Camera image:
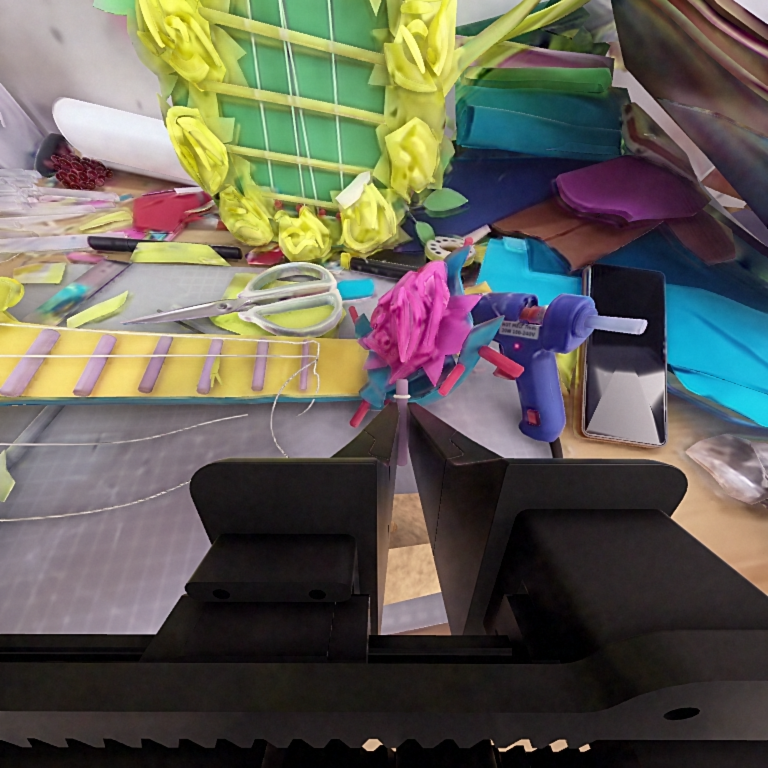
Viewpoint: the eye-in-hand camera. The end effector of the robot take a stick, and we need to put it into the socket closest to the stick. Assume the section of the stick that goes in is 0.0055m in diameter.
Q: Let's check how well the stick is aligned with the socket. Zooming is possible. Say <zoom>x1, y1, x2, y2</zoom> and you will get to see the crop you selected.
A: <zoom>320, 370, 510, 560</zoom>
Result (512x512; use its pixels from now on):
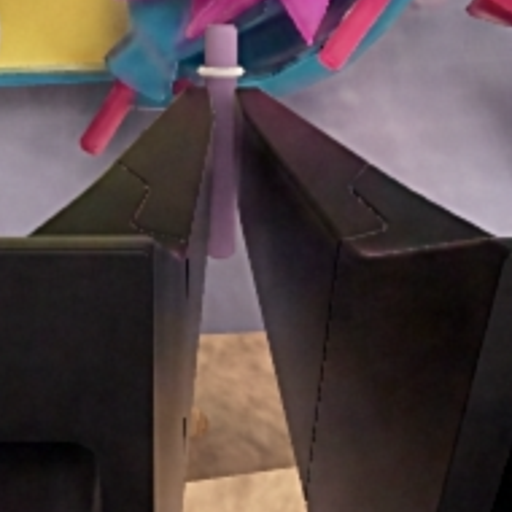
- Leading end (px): (219, 254)
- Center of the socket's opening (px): (188, 420)
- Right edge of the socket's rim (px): (209, 426)
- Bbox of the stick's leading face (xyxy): [203, 249, 235, 260]
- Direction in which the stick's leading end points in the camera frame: [0.00, 1.00, 0.02]
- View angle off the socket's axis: 52 degrees
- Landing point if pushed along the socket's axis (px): (190, 396)
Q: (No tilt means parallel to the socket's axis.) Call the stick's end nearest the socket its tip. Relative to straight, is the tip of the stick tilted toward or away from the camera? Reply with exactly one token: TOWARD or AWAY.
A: TOWARD
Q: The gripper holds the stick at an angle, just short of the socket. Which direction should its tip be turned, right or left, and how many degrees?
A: Left, 11 degrees
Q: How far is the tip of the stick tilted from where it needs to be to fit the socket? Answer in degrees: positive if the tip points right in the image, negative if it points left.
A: +11°
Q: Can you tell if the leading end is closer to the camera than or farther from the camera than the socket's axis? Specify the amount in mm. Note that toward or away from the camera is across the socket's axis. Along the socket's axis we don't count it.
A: Farther, 5.9 mm
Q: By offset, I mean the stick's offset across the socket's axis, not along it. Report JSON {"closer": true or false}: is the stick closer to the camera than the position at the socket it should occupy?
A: {"closer": false}
